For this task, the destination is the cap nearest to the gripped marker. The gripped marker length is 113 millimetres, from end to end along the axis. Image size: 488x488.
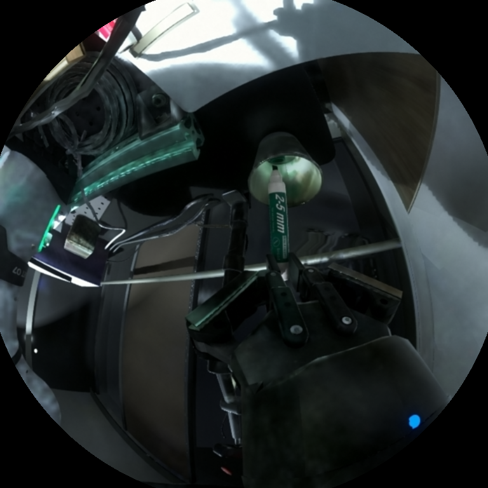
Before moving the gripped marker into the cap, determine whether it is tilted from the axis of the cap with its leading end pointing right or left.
Right
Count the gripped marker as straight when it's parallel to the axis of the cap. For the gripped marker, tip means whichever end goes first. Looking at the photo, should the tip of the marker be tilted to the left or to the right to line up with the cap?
To the left.
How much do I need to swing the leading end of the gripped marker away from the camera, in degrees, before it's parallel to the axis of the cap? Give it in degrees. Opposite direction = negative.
-6
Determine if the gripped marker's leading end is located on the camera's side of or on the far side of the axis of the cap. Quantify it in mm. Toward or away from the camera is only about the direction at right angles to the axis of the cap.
Hard to tell from this view: somewhere between 13.0 mm to the camera's side and 2.0 mm to the far side. A closer look or another angle would help.
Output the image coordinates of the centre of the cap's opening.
(277, 160)
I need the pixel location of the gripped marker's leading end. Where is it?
(274, 165)
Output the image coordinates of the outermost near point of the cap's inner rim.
(277, 158)
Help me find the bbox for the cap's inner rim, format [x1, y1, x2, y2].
[271, 158, 283, 162]
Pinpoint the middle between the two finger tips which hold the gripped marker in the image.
(279, 261)
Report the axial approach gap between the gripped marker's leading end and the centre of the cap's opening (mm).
5.6 mm
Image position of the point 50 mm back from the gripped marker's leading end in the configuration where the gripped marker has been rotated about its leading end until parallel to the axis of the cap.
(281, 214)
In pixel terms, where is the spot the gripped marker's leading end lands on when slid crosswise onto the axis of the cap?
(278, 165)
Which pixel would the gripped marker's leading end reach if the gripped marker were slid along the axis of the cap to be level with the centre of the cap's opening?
(273, 160)
